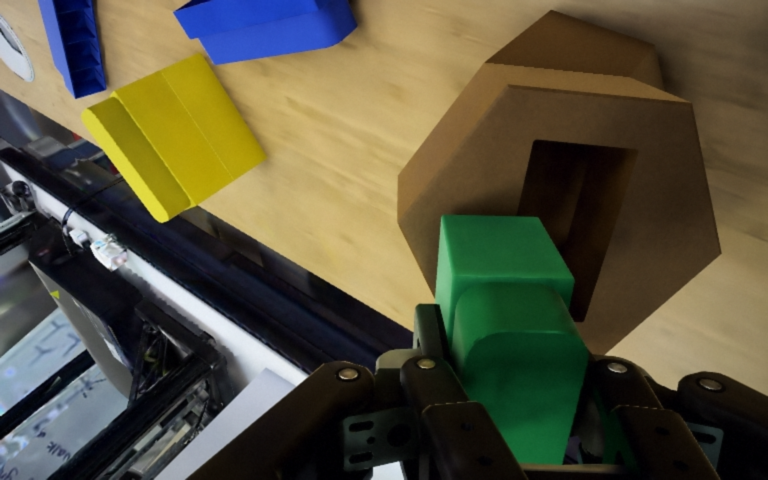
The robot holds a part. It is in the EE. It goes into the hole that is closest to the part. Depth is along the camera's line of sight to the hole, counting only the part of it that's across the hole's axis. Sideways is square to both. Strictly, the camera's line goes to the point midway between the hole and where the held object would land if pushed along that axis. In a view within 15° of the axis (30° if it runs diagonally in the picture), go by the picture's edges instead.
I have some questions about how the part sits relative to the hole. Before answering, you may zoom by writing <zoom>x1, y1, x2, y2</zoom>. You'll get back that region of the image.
<zoom>280, 20, 740, 480</zoom>
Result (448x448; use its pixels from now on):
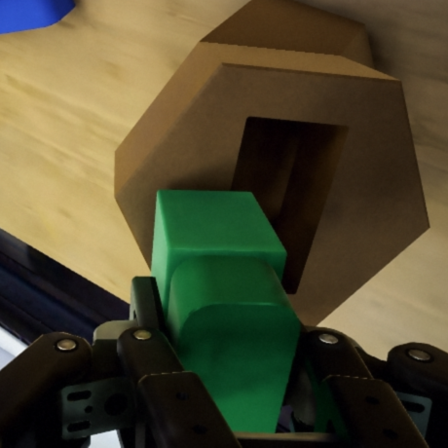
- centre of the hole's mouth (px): (273, 213)
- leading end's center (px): (195, 271)
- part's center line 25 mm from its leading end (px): (206, 315)
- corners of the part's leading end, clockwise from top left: (157, 189), (252, 191), (227, 341), (145, 338)
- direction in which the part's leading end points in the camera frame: [0.02, -0.45, 0.89]
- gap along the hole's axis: 2.8 mm
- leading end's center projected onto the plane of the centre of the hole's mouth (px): (193, 266)

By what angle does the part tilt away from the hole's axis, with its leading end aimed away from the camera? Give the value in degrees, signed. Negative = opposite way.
-1

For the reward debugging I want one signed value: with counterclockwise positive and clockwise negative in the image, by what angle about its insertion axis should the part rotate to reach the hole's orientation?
-4°

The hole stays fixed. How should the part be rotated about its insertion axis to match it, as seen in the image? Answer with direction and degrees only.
clockwise 4 degrees

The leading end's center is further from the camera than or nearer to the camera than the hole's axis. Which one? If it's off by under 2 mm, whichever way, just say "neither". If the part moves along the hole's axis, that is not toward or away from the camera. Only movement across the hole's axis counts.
further
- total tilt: 1°
